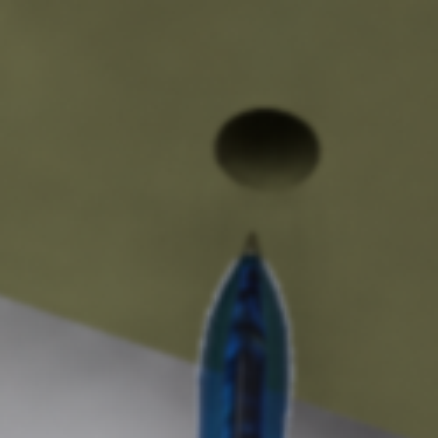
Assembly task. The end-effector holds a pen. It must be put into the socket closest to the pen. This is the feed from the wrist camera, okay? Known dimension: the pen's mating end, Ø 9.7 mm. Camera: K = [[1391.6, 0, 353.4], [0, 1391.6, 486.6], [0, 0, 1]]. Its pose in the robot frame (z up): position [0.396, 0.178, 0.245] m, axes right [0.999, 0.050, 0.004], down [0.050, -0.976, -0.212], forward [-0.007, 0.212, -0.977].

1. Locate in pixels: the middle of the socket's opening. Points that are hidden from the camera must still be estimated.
(267, 151)
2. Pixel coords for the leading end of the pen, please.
(252, 232)
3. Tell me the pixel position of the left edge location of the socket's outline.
(214, 148)
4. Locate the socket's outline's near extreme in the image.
(269, 108)
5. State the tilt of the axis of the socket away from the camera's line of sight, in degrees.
41°
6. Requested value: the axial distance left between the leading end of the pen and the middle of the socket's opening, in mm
18 mm
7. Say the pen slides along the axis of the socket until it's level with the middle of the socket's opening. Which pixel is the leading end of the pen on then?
(257, 127)
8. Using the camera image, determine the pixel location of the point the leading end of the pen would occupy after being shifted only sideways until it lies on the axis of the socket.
(263, 255)
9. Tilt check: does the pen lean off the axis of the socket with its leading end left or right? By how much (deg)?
0°
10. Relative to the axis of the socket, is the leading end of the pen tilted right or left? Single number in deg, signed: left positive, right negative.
0
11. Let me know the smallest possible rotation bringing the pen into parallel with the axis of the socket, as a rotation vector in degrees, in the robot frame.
[-1, 0, 1]
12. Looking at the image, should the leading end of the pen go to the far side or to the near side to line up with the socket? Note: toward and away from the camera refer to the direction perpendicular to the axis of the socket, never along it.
Far side
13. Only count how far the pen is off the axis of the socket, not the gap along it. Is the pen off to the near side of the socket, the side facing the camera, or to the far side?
near
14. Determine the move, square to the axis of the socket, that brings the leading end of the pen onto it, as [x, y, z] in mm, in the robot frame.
[1.1, -1.4, -3.3]
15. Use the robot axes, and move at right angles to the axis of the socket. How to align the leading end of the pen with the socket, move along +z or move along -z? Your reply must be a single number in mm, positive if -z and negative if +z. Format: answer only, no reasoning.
+3
